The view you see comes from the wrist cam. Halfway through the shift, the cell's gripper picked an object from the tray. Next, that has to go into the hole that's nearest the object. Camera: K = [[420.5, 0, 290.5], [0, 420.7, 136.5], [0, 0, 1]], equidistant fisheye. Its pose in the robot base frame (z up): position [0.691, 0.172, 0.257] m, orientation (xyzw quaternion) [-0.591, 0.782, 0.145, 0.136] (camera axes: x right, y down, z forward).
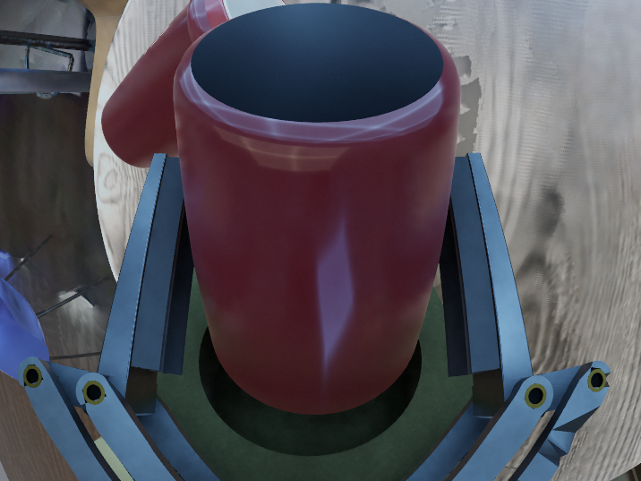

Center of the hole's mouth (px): [310, 351]
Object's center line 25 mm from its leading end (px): [315, 281]
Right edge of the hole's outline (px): [420, 346]
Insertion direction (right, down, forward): [0.04, 0.86, 0.51]
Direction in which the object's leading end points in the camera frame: [0.04, 0.78, 0.63]
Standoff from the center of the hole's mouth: 0.9 cm
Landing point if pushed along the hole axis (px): [314, 325]
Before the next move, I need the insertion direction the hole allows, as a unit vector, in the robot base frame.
[-0.81, 0.39, -0.43]
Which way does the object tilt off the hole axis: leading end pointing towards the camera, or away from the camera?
Away
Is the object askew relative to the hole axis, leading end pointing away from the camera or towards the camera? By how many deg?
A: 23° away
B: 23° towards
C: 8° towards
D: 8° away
D
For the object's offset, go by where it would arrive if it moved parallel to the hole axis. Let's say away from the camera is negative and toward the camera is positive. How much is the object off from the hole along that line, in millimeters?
-12 mm
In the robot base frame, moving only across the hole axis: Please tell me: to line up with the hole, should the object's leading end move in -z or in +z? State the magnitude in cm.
1.1 cm +z
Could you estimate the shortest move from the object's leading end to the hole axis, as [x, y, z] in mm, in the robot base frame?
[-6.1, -0.4, 11.0]
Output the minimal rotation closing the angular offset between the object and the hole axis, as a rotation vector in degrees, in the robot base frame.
[2, 7, 3]
